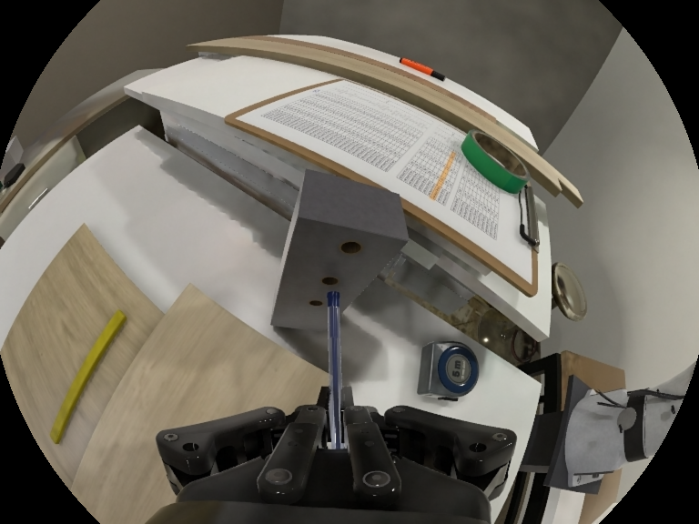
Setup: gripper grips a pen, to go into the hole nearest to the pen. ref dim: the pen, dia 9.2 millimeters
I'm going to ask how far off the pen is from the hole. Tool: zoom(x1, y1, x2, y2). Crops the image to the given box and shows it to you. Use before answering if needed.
zoom(280, 230, 380, 330)
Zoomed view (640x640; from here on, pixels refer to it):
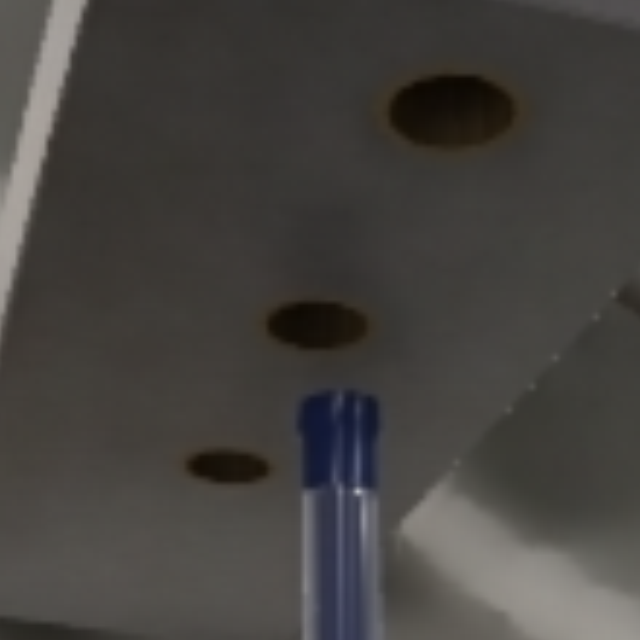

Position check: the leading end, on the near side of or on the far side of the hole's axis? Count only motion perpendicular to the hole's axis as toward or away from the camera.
far side

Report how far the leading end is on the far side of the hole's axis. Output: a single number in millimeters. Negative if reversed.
7.2
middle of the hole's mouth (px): (317, 325)
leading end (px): (338, 405)
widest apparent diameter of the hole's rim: 104 px
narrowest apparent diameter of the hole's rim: 48 px
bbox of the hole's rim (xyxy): [265, 301, 368, 349]
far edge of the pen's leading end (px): (338, 420)
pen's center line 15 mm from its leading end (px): (341, 543)
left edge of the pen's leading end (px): (296, 406)
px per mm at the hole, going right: 9.7
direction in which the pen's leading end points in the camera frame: [-0.04, -0.88, 0.47]
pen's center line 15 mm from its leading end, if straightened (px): (337, 539)
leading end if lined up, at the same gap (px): (315, 375)
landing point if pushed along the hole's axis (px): (339, 357)
